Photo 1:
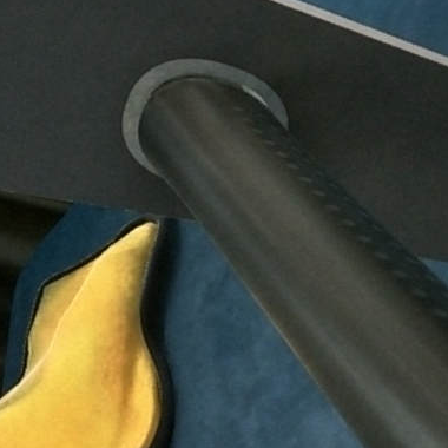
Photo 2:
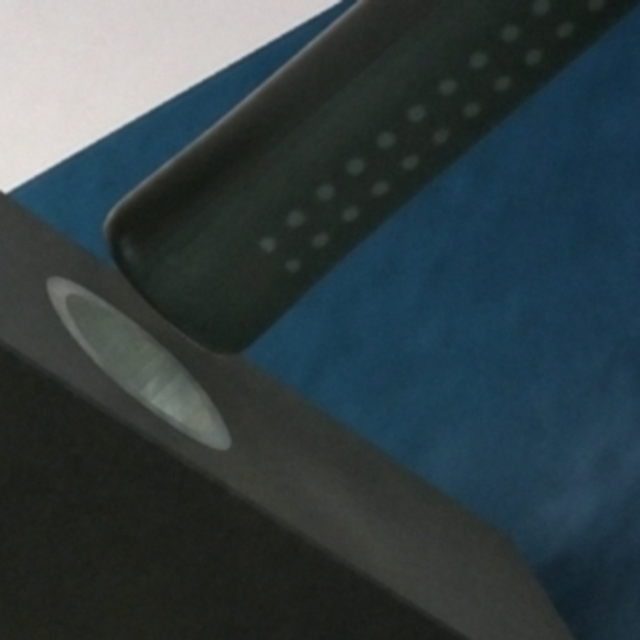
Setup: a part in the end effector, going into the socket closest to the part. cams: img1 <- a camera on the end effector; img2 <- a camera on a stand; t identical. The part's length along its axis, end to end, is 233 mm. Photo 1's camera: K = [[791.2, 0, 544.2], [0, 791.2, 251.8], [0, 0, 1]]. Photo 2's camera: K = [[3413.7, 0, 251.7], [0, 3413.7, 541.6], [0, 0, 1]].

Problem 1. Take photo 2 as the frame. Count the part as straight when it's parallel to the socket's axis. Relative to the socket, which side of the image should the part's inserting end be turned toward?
Right
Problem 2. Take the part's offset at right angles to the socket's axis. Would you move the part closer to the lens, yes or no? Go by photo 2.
No
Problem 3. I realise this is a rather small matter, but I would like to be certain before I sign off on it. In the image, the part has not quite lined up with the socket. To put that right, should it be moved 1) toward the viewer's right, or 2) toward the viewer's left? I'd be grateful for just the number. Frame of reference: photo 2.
1
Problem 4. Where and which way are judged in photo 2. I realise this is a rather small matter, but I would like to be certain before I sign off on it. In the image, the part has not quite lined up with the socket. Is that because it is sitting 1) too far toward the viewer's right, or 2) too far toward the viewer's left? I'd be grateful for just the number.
2
